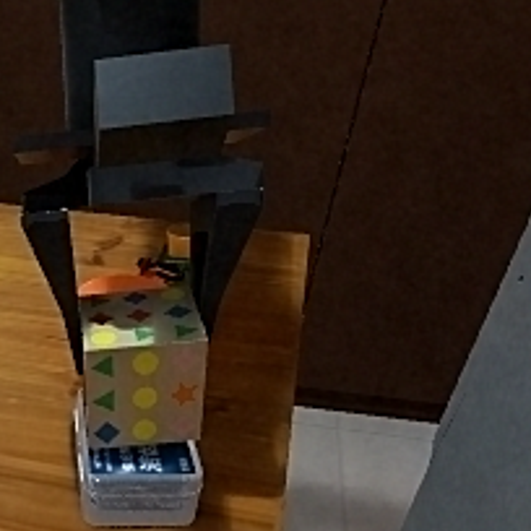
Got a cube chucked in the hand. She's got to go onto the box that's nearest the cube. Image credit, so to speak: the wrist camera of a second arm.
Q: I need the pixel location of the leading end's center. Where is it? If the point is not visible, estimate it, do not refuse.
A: (138, 414)
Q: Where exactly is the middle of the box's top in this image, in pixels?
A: (136, 428)
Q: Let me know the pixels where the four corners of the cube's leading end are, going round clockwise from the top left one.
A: (83, 390), (183, 381), (200, 440), (89, 449)
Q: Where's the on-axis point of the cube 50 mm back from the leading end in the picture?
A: (139, 325)
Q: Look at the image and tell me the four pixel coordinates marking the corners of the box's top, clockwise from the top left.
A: (76, 385), (178, 384), (206, 479), (86, 480)
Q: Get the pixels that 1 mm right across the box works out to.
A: 1.9
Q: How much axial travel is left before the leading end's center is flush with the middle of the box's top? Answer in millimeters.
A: 8.4 mm
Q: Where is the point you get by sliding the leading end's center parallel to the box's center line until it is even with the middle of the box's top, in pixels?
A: (136, 427)
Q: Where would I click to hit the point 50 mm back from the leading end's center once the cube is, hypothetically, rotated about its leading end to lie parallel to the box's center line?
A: (148, 324)
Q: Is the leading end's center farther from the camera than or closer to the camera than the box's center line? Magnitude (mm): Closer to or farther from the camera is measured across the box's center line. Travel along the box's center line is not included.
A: Unclear from this view: probably between 6.0 mm closer and 5.0 mm farther. I'd look again from closer, or from another side.
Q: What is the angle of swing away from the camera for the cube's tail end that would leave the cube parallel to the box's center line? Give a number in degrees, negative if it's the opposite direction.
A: 2
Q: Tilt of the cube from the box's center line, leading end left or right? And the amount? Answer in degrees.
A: right, 5 deg
